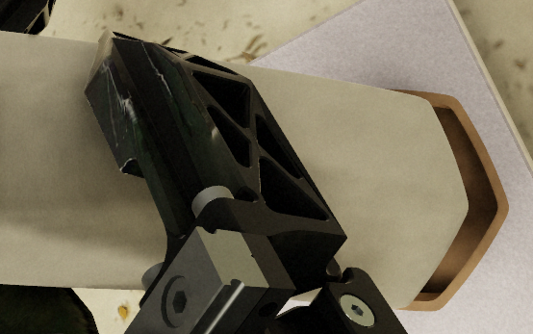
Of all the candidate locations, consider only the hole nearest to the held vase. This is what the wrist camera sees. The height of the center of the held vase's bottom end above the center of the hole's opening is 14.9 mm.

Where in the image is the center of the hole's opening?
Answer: (387, 197)
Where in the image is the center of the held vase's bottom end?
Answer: (374, 197)
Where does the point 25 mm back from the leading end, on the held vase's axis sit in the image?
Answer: (323, 191)
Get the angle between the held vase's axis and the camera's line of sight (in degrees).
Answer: 38
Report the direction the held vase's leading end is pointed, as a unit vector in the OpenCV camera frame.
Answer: [0.62, 0.15, 0.77]
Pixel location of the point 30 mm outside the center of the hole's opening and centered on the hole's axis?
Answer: (362, 199)
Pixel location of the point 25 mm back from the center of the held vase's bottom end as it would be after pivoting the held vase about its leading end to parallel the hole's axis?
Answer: (350, 199)
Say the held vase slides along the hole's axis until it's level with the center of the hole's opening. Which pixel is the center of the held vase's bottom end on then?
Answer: (386, 196)
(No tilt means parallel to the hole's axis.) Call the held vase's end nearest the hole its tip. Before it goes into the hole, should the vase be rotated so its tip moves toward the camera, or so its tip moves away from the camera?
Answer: It should be rotated so its tip moves away from the camera.
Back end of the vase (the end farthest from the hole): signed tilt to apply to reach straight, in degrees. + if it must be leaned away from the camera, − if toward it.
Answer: -21°
